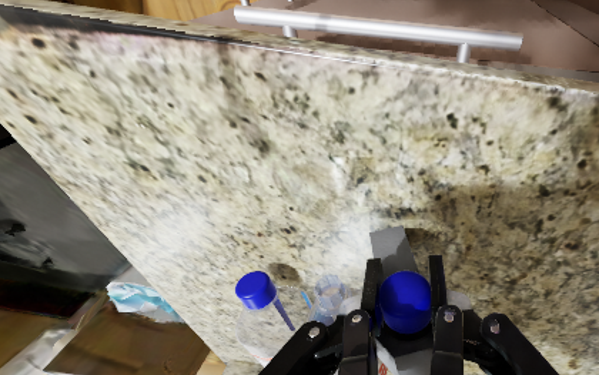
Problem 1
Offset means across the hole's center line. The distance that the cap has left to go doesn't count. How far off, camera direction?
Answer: 1.5 mm too far from the camera.
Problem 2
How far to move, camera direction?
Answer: 1.5 mm toward the camera.
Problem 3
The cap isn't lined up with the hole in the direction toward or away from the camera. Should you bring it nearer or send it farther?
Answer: Nearer
